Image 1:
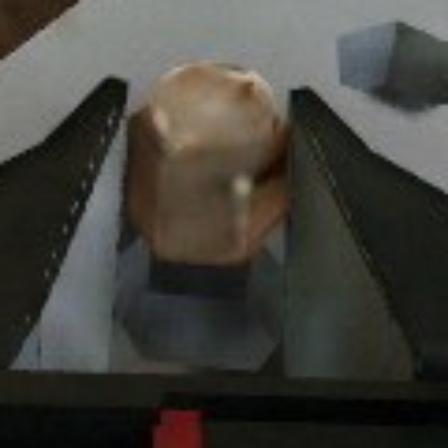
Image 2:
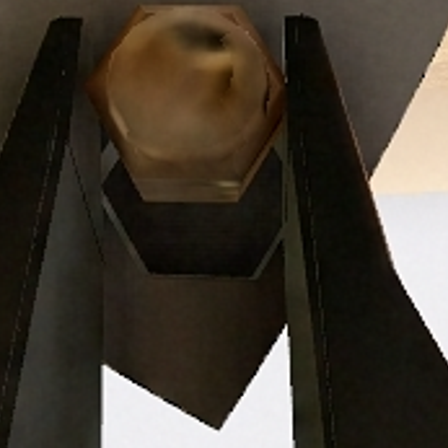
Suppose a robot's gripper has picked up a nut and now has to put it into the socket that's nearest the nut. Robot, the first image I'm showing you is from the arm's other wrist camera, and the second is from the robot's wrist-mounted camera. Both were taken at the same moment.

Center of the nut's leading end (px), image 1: [202, 221]
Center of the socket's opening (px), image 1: [202, 292]
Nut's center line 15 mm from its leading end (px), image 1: [212, 119]
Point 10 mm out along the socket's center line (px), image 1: [210, 232]
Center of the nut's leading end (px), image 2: [192, 127]
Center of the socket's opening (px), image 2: [200, 181]
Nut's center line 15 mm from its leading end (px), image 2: [186, 88]
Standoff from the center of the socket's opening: 0.0065 m
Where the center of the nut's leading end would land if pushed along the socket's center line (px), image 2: [193, 136]
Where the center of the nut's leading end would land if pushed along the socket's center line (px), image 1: [197, 259]
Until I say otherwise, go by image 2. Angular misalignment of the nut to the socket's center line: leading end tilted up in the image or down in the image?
Down
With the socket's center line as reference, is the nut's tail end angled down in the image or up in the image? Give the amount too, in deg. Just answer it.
4° up
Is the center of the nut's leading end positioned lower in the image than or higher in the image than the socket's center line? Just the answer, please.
Higher
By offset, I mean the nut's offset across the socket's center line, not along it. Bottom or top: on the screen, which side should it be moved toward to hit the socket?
bottom
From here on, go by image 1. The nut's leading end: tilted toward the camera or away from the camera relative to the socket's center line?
Toward
